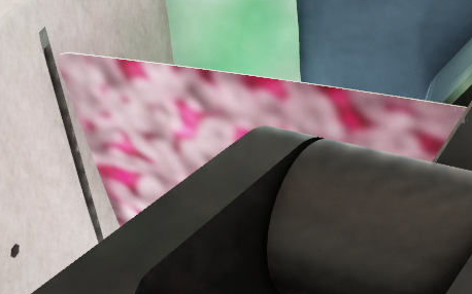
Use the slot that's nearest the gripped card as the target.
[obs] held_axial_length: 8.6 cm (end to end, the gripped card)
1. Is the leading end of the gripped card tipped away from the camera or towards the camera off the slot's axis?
Away
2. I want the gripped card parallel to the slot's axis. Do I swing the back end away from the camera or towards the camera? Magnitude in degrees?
Away, 10 deg
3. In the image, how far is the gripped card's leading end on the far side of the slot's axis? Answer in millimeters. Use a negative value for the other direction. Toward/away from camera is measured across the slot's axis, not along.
-1.7
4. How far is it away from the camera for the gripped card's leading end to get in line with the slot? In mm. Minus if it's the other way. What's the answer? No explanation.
1.7
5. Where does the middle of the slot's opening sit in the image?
(79, 166)
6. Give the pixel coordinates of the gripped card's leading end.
(98, 170)
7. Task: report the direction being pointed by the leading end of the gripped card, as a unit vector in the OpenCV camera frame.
[-0.89, -0.16, 0.42]
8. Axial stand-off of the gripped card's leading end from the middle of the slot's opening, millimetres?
5.4 mm
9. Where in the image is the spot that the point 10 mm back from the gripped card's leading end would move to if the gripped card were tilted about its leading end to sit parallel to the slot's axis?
(144, 179)
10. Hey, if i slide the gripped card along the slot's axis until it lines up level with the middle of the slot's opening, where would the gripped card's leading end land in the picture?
(75, 165)
